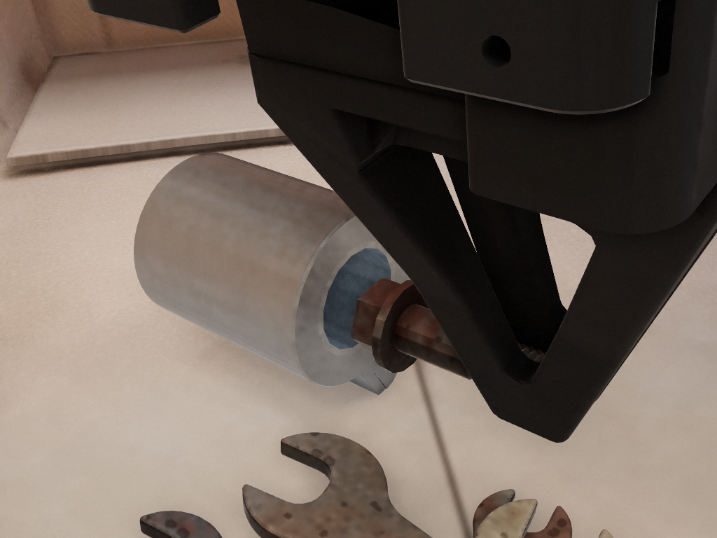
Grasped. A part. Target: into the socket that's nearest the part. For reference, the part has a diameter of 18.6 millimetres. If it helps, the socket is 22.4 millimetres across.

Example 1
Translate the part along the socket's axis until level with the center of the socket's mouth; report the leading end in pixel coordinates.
[346, 303]
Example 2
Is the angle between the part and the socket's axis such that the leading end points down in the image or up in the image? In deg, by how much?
down, 1.5 deg
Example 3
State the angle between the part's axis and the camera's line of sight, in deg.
57.8 deg
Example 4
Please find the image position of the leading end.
[373, 314]
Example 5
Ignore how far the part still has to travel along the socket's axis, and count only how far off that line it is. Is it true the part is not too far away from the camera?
Yes
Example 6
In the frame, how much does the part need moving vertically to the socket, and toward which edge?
1.8 mm, toward the top edge
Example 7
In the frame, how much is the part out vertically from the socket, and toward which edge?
1.8 mm, toward the bottom edge
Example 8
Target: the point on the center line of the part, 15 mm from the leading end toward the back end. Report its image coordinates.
[433, 337]
